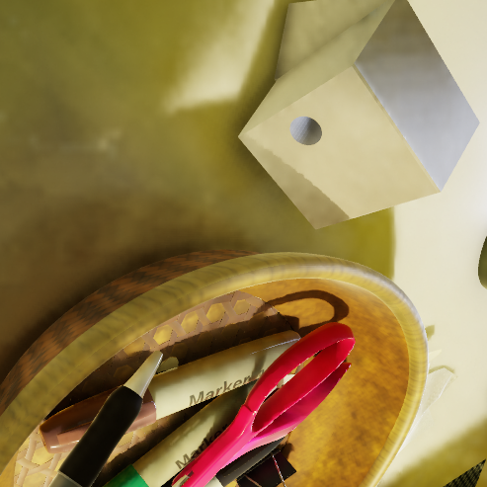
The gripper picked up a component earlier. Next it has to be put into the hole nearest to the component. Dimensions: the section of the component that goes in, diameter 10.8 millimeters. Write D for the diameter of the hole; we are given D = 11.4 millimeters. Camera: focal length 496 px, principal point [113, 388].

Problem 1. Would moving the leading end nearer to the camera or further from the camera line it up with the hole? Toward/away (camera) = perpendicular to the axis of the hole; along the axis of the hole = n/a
nearer

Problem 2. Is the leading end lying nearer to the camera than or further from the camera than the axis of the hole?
further

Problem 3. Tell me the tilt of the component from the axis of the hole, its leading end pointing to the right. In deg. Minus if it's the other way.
1
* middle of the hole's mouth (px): [305, 131]
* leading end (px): [159, 352]
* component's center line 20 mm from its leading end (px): [124, 403]
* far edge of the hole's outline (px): [298, 142]
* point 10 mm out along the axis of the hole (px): [291, 152]
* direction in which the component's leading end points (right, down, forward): [0.56, -0.80, 0.21]
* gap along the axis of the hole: 92.8 mm
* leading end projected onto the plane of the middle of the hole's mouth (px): [297, 142]
